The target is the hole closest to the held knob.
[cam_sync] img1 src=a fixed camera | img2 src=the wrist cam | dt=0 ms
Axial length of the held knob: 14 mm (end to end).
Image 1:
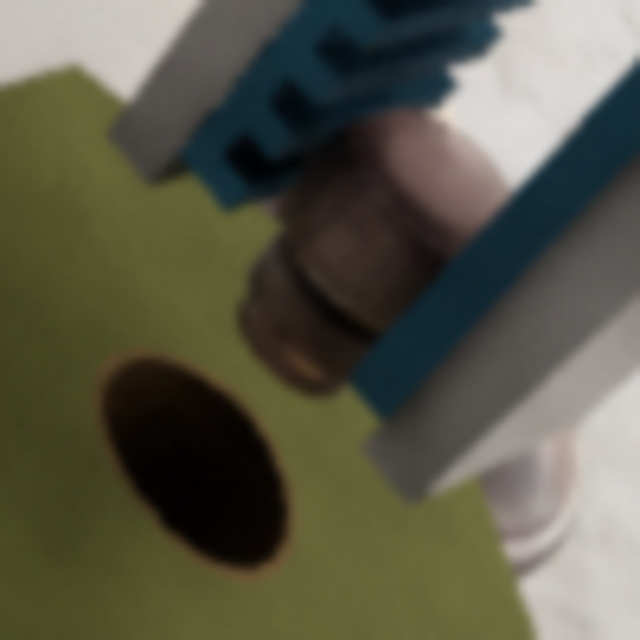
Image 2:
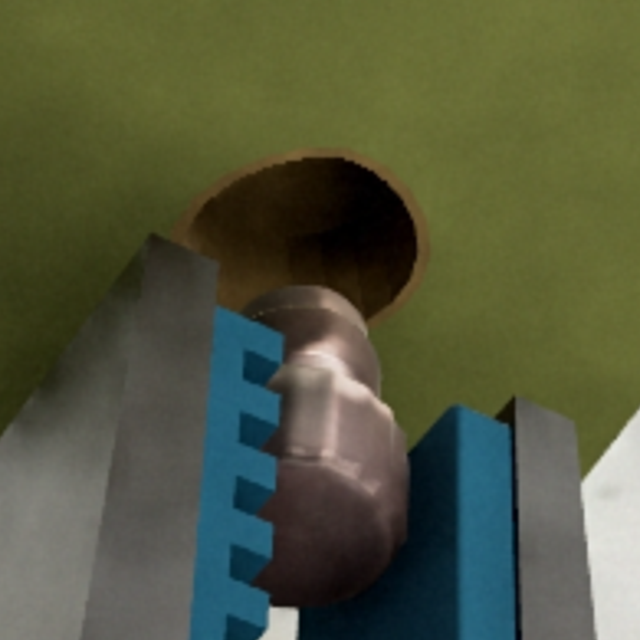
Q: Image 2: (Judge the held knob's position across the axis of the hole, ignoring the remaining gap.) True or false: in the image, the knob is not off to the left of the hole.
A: False
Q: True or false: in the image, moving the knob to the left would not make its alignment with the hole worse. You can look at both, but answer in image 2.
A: False
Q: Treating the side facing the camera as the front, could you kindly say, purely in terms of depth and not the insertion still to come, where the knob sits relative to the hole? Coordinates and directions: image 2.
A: In front of it
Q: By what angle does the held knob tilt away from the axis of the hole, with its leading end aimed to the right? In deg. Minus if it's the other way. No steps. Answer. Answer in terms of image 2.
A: 6.9
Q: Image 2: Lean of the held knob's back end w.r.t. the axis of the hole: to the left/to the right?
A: Left
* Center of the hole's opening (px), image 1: (198, 458)
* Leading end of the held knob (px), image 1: (292, 344)
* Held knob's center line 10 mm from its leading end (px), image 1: (401, 224)
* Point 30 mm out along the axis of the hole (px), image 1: (590, 133)
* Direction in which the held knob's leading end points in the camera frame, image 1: [-0.48, 0.72, 0.50]
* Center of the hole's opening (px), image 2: (302, 249)
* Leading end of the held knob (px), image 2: (300, 333)
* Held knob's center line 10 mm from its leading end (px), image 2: (293, 478)
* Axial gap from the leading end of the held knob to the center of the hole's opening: 8 mm
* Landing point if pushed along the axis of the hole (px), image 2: (286, 225)
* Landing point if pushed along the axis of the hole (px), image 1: (193, 428)
